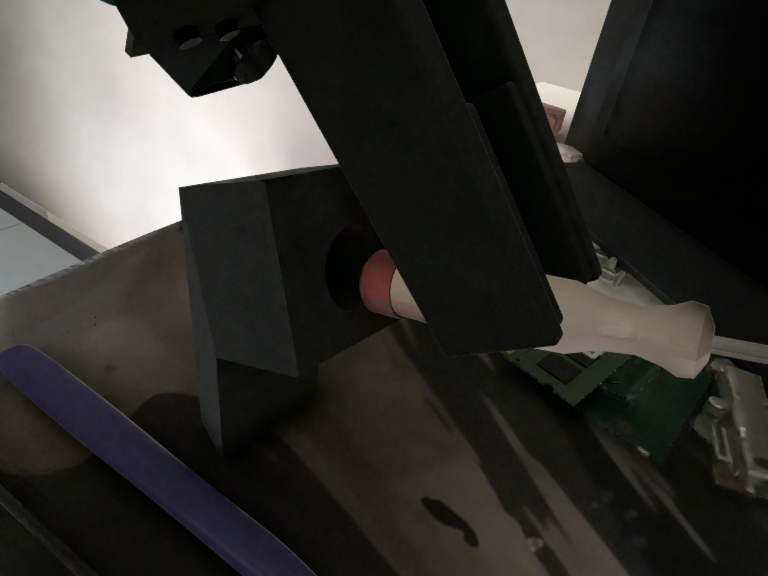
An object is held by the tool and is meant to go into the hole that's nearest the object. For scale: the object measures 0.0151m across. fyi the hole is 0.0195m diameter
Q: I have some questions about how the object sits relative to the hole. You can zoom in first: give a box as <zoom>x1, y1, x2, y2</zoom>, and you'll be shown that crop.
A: <zoom>300, 50, 720, 470</zoom>
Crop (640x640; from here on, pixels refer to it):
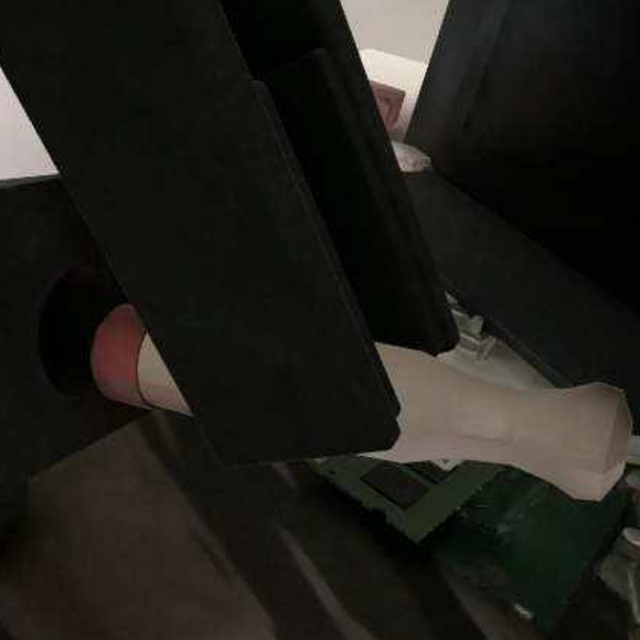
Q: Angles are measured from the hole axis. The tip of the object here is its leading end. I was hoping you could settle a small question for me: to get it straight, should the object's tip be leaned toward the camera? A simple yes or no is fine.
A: No
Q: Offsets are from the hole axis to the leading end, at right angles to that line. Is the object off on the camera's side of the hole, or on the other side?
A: the other side
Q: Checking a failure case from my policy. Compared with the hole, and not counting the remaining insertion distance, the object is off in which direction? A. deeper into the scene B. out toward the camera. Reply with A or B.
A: A
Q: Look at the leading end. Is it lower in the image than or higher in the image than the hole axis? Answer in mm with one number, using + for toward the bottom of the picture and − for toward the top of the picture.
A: 2.1
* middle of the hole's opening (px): x=84, y=334
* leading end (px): x=114, y=350
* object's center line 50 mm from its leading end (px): x=450, y=414
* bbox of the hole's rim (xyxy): [38, 267, 125, 400]
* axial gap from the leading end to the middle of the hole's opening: 0.7 mm
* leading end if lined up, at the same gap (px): x=88, y=334
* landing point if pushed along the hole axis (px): x=110, y=350
